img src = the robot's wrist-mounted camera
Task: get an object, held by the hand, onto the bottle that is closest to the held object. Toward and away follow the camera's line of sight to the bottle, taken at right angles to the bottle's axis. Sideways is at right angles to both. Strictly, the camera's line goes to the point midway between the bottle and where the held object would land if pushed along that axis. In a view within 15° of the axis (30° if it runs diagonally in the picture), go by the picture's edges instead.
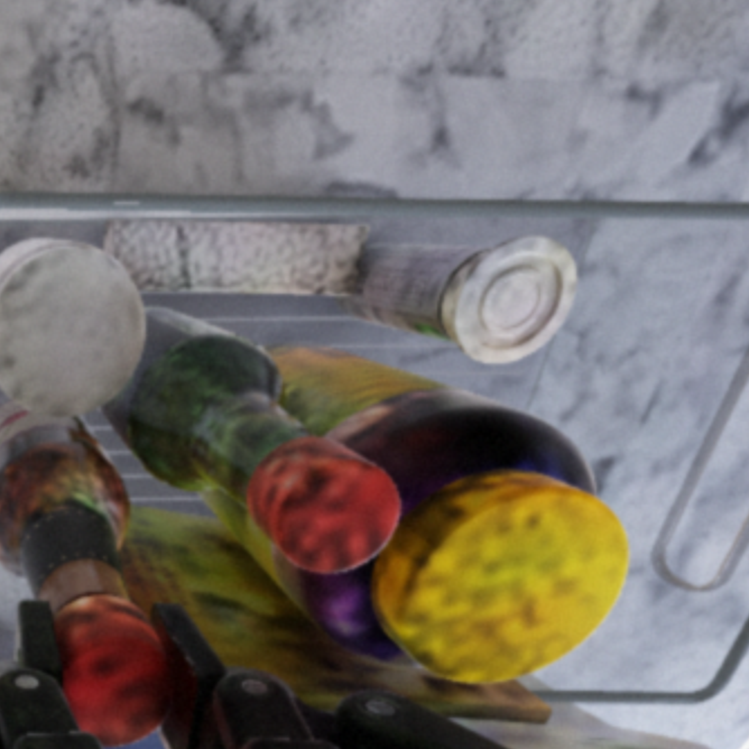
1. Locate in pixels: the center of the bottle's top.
[93, 632]

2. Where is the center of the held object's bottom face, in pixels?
[97, 647]

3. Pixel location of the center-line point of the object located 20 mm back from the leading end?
[113, 691]

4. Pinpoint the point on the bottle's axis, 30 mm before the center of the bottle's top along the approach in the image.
[118, 706]

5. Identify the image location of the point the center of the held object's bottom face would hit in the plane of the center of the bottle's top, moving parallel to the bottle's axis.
[92, 633]

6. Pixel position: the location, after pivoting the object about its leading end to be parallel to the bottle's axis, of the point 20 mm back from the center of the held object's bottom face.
[114, 697]

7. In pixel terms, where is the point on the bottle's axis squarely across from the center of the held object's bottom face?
[98, 646]

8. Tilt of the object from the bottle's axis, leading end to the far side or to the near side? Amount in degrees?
far side, 4.0°

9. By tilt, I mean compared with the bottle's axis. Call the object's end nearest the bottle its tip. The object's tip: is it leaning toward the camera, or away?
away

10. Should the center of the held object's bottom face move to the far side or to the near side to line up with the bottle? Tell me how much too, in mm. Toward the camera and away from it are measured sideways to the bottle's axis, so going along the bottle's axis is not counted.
0 mm
